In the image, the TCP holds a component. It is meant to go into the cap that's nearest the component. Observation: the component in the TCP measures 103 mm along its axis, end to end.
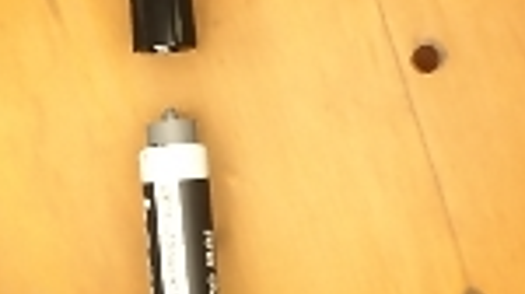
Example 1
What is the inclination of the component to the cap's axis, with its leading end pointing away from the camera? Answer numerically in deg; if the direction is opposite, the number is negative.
8
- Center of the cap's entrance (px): x=165, y=50
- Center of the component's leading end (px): x=169, y=107
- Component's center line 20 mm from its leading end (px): x=175, y=182
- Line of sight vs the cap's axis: 86°
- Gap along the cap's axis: 14.9 mm
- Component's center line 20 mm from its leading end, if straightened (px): x=175, y=182
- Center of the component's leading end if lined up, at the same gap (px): x=170, y=107
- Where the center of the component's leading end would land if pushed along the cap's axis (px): x=164, y=50
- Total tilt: 8°
